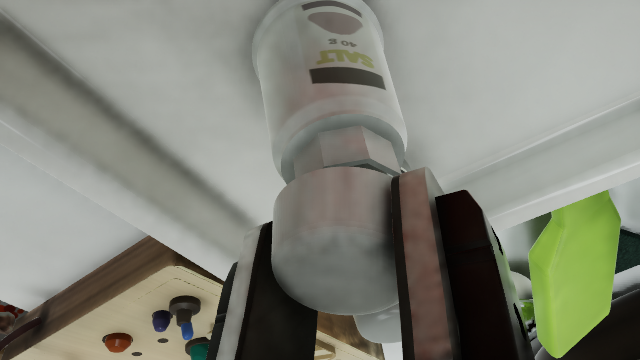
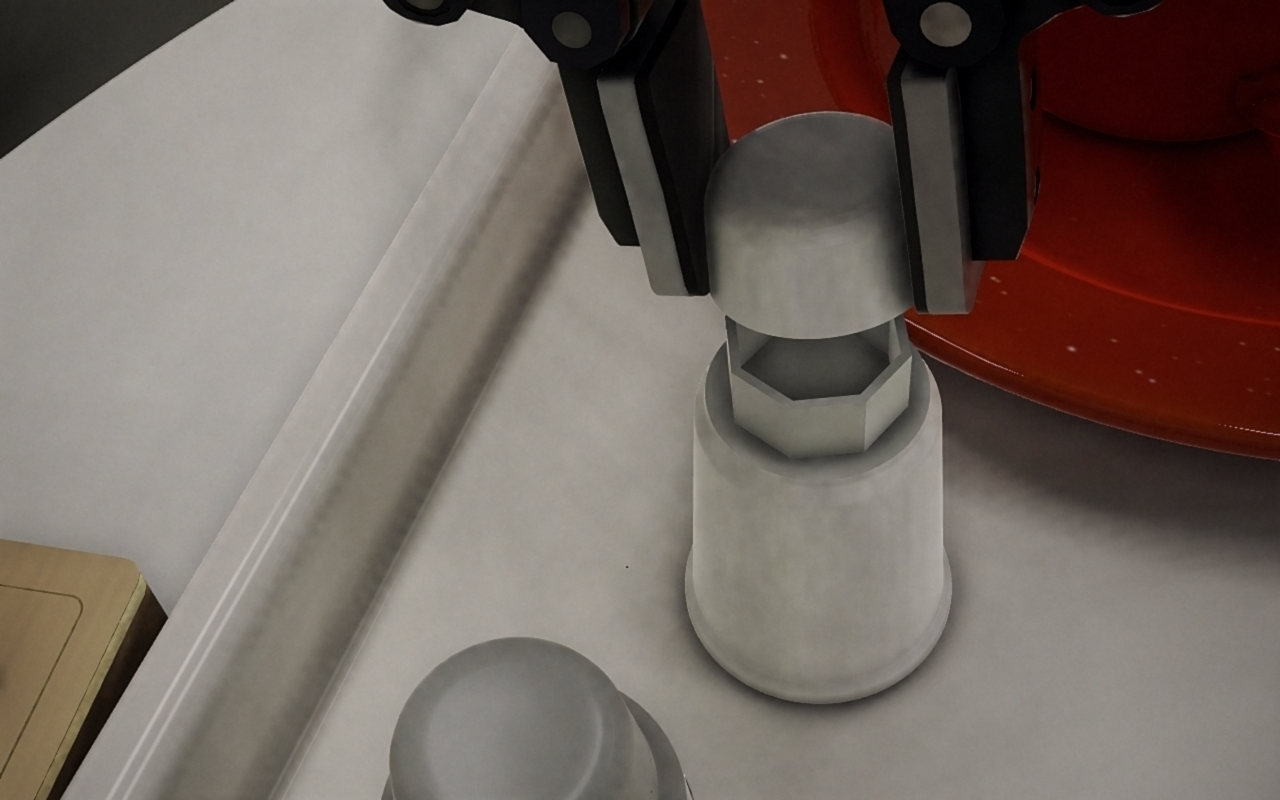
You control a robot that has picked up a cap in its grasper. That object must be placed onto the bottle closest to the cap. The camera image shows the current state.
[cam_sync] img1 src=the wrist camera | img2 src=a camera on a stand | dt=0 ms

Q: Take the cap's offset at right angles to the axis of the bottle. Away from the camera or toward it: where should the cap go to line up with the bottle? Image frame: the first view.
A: Away from it
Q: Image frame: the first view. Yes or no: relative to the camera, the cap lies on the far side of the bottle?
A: No
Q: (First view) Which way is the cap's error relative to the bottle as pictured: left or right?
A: Left
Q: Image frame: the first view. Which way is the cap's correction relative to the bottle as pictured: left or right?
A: Right
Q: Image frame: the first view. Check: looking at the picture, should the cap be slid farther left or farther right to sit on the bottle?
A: Farther right
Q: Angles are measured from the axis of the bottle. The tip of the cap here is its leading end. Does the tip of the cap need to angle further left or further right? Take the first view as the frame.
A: Further left
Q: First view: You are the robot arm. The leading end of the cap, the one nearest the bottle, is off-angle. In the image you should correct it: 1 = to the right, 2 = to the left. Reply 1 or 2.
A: 2
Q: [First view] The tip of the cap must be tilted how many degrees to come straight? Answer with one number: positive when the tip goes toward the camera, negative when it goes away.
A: +4°
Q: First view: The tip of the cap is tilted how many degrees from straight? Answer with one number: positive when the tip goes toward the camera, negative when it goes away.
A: -4°
